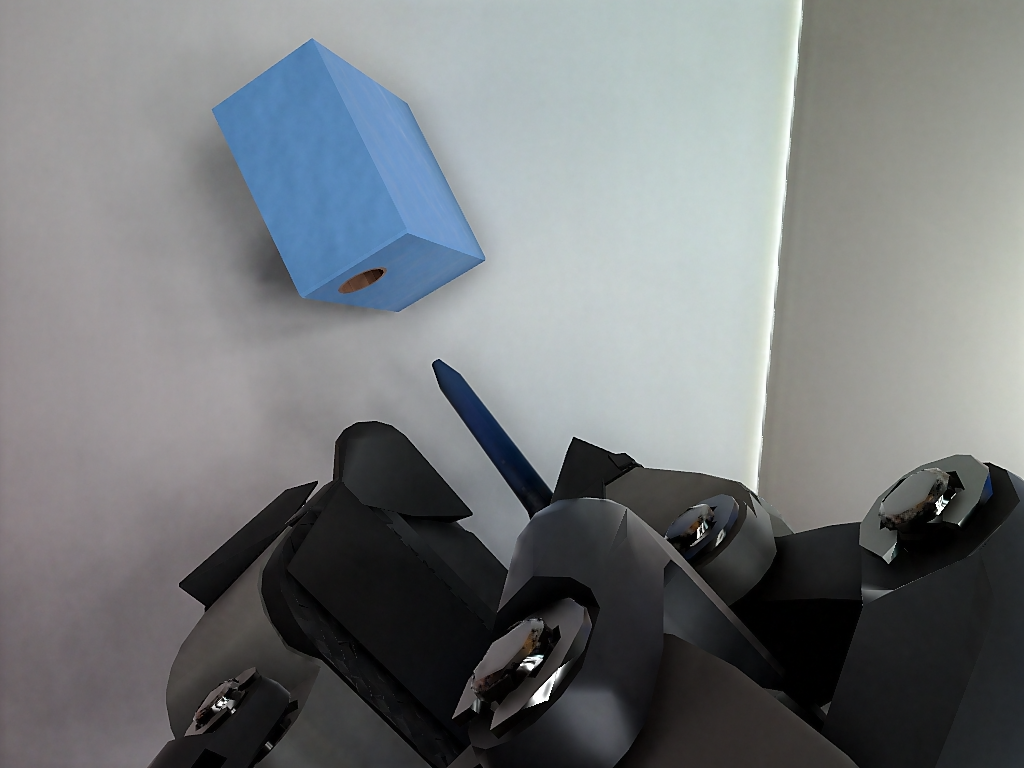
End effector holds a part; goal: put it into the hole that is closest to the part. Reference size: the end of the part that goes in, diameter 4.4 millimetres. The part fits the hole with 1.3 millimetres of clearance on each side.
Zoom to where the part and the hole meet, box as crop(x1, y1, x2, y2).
crop(300, 150, 660, 510)
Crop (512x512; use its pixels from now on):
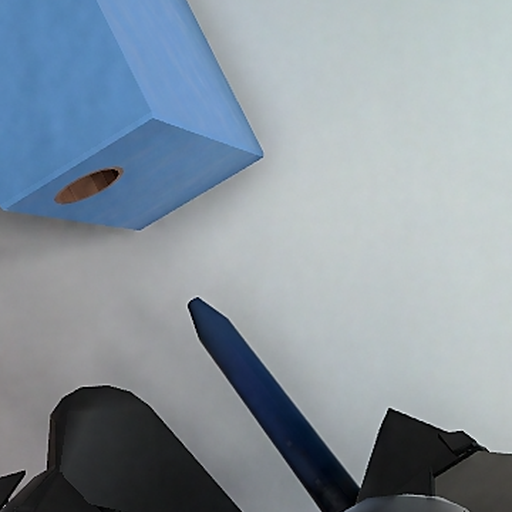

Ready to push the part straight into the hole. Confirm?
No. Swing the part's tail end 10 deg left and 10 deg away from the camera, pivoting on its leading end. Move the part 5 mm left. Then push it straight in.

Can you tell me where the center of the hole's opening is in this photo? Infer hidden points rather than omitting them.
(89, 185)

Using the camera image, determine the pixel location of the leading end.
(193, 301)

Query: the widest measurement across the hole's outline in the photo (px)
65 px

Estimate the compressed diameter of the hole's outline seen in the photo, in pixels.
19 px

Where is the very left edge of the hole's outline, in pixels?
(59, 199)

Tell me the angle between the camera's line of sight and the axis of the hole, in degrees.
73 deg

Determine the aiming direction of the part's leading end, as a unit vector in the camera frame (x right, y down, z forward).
[-0.59, -0.76, 0.29]

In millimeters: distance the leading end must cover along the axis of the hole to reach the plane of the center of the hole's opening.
17 mm

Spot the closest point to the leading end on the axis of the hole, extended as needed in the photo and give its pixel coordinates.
(155, 320)

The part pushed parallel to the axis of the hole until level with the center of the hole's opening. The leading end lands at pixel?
(126, 167)
